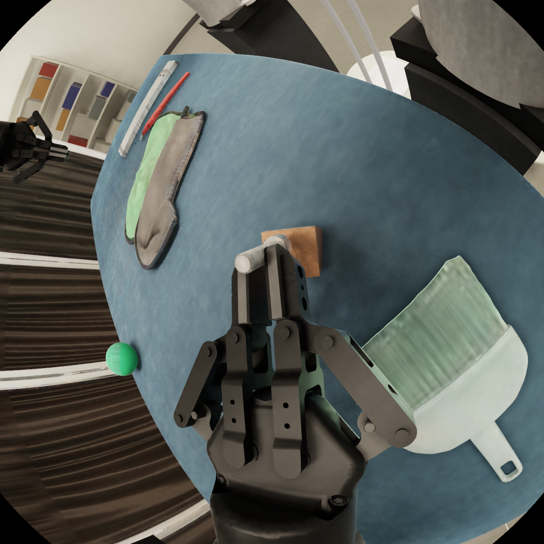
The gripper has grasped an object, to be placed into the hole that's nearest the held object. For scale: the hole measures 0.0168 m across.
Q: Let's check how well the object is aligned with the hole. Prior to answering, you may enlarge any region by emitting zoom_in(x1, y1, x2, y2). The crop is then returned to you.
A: zoom_in(230, 170, 330, 270)
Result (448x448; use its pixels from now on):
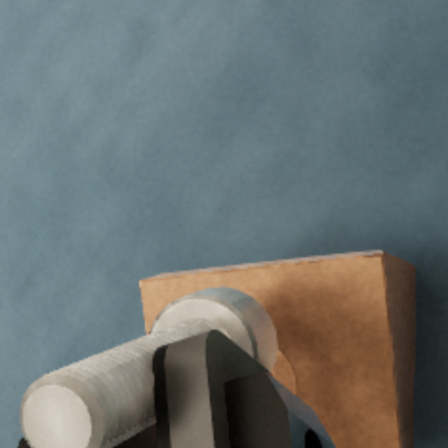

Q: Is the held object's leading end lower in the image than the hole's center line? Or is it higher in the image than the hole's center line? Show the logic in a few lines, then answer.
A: Leading end at (225, 342), hole at (241, 389)
Gap along the axis ≈ 14.5 mm
Pushed straight in, it lands at (237, 330)
Its miss has a component of 58.4 px up in the image
Scale that way ≈ 6.43 px/mm
Offset = 58.4 / 6.43 = 9.1 mm
=> Higher

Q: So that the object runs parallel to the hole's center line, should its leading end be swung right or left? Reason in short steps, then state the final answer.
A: Leading end at (225, 342)
30 mm back along its center line: (137, 384)
If it were straight, that would be at (193, 373)
The difference has a component of 57.4 px left
At about 8.63 px/mm, that's 57.4 / 8.63 = 6.7 mm
Its back end leans asin(6.7 / 30) = 13° that way, so its leading end points right
=> Left

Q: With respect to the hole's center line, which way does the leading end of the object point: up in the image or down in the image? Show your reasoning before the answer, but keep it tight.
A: Leading end at (225, 342)
30 mm back along its center line: (137, 384)
If it were straight, that would be at (193, 373)
The difference has a component of 13.2 px down in the image
At about 8.66 px/mm, that's 13.2 / 8.66 = 1.5 mm
Its back end leans asin(1.5 / 30) = 3° that way, so its leading end points up in the image
=> Up
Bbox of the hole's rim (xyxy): [187, 334, 296, 443]
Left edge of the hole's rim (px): (187, 388)
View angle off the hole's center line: 11 degrees
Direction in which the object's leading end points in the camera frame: [0.37, -0.26, 0.89]
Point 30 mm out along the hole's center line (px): (216, 427)
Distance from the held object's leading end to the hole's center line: 9.1 mm
